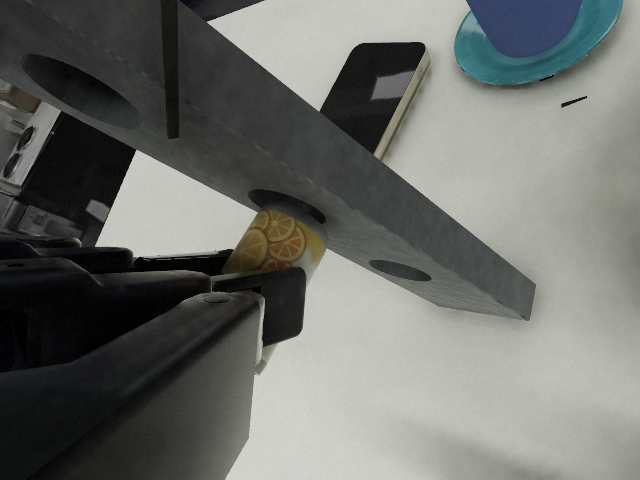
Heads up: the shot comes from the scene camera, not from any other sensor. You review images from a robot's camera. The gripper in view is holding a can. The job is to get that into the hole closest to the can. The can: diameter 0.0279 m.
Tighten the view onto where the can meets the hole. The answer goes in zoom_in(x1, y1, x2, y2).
zoom_in(220, 140, 430, 350)
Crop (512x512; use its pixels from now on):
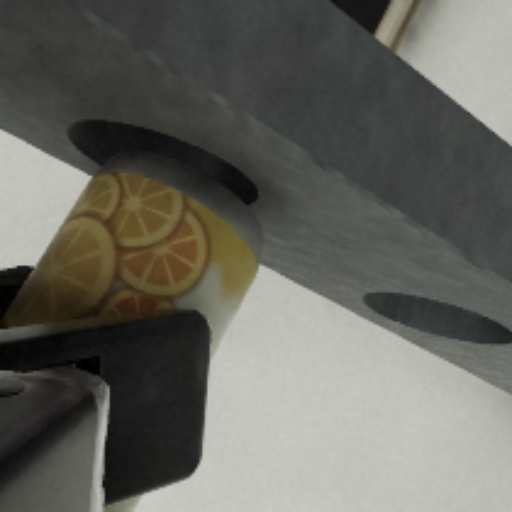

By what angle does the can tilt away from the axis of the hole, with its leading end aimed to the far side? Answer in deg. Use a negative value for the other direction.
10.0

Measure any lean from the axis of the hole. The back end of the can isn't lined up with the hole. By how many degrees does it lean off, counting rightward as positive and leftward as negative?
-10.3°

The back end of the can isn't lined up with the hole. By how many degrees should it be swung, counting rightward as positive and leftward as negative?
+10.3°

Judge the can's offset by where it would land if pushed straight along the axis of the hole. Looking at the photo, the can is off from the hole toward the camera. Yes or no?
No

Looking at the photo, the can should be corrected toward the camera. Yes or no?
Yes

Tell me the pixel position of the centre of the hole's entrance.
[162, 166]

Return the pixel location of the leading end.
[186, 206]

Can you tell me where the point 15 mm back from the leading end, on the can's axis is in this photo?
[137, 290]

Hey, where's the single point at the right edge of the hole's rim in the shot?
[257, 199]

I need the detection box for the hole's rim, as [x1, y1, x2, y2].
[66, 119, 258, 206]

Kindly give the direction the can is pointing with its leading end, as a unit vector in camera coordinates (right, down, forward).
[0.43, -0.81, 0.41]

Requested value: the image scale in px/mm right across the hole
7.0

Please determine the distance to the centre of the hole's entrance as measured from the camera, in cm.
14.0 cm

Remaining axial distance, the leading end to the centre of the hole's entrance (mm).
3.5 mm

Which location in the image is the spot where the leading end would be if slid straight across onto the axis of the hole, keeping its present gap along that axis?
[155, 188]

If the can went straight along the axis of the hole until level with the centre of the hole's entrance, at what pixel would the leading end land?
[193, 185]
